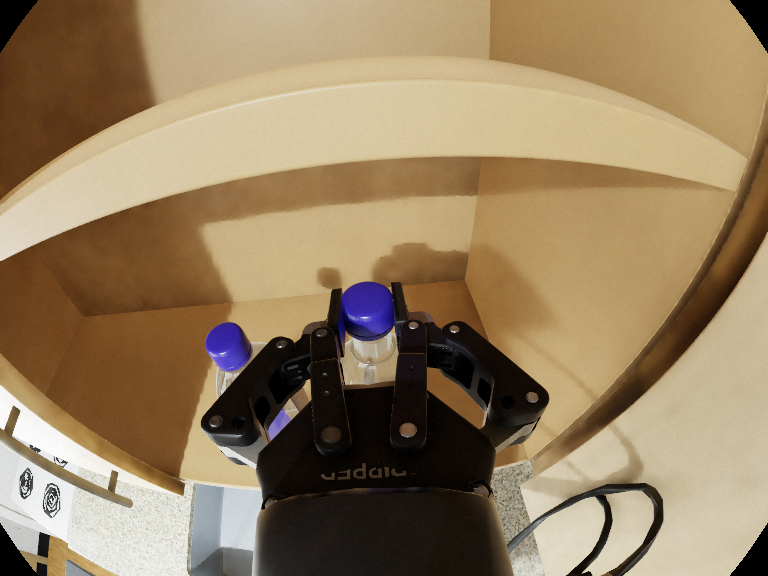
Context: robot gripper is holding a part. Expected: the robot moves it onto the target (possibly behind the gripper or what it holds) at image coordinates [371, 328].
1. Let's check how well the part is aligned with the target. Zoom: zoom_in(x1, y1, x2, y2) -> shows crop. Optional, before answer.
zoom_in(330, 270, 430, 370)
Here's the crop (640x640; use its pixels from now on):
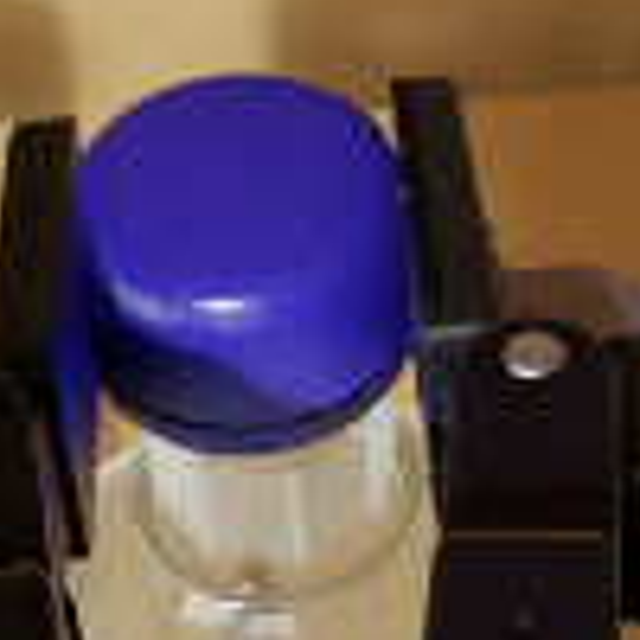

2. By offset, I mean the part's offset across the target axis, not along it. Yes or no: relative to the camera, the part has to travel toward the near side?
No

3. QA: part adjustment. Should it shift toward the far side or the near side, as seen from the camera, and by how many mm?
Far side, 4.5 mm
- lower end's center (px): (251, 324)
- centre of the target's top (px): (264, 374)
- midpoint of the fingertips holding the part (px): (241, 183)
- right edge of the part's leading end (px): (415, 303)
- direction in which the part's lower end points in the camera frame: [0.05, 0.73, 0.68]
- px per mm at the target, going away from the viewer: 7.8
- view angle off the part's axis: 41 degrees
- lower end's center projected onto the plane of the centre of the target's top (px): (262, 410)
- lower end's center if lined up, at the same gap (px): (253, 287)
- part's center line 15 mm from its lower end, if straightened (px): (237, 213)
